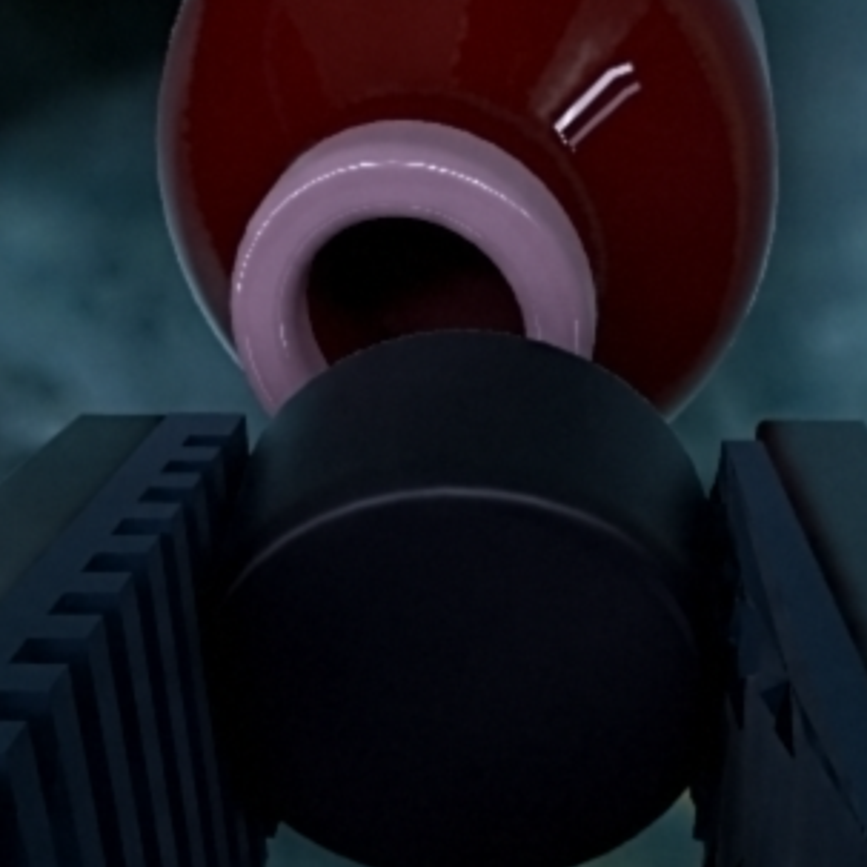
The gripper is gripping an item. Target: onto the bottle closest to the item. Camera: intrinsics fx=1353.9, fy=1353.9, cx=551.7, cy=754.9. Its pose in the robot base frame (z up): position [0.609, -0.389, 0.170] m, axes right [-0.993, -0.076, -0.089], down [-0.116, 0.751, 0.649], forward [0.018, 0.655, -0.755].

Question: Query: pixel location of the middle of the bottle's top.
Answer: (405, 344)
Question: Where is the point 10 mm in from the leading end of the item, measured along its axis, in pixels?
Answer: (464, 663)
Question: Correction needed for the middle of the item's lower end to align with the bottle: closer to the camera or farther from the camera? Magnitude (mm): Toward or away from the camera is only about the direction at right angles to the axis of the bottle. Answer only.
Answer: Closer, 3.9 mm
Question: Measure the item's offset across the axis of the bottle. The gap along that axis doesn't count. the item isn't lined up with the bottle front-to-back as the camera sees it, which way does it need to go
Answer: forward, toward the camera
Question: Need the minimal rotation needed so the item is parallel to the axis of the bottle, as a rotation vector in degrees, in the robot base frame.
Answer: [1, 5, 0]
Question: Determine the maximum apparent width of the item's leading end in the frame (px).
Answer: 475 px
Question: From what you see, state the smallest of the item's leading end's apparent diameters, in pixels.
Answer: 400 px
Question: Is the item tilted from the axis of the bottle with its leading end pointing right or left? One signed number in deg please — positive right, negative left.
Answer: -5
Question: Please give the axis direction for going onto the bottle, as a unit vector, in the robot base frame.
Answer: [0.00, 0.00, -1.00]
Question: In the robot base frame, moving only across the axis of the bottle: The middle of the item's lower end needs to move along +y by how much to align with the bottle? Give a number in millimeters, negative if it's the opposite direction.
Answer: -5.7
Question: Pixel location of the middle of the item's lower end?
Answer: (474, 551)
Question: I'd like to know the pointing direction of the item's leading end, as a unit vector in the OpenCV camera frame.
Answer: [0.01, -0.67, 0.75]
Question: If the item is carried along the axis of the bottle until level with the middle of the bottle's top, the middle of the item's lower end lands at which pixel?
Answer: (501, 442)
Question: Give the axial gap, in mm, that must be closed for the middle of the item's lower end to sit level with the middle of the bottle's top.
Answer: 12.7 mm
